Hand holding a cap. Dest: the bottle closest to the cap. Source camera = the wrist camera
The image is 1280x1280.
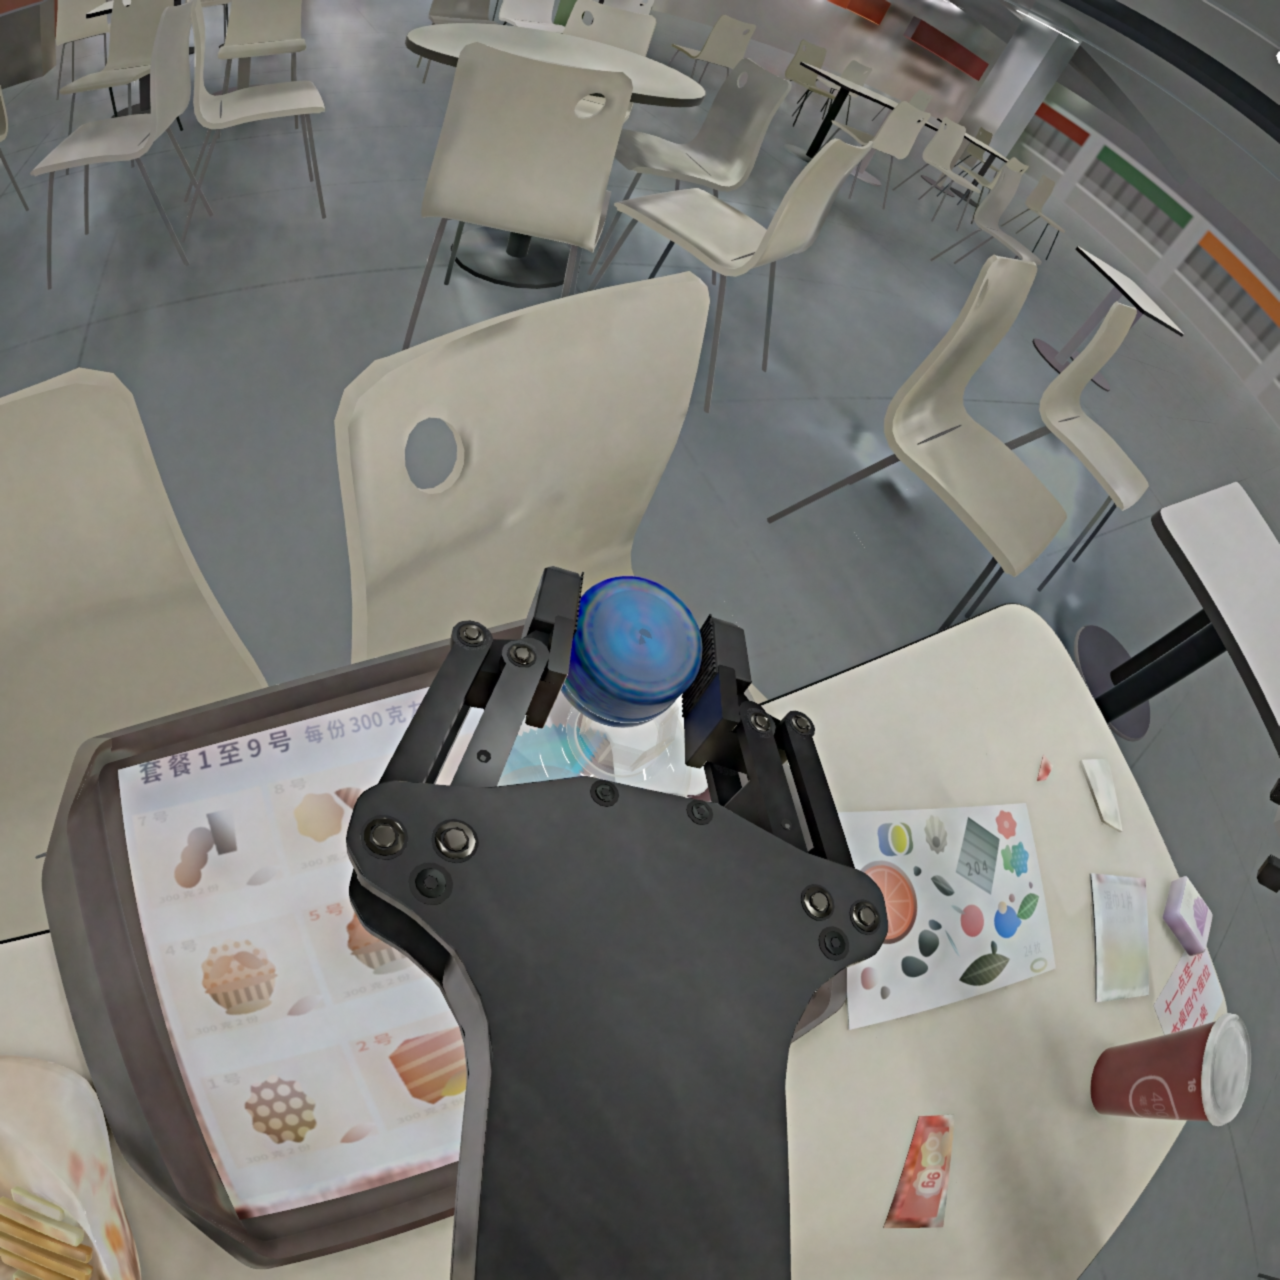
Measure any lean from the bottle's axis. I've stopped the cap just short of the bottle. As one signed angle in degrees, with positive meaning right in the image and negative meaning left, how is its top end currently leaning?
3°
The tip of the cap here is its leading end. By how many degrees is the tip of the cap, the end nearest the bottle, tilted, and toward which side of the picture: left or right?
3° to the left
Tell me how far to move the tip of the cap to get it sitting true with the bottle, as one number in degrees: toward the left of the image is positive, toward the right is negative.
-3°
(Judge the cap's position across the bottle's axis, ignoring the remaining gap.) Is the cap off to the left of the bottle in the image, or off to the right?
It's off to the left.
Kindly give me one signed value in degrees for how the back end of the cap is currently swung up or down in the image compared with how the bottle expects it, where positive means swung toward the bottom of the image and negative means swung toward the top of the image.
+3°
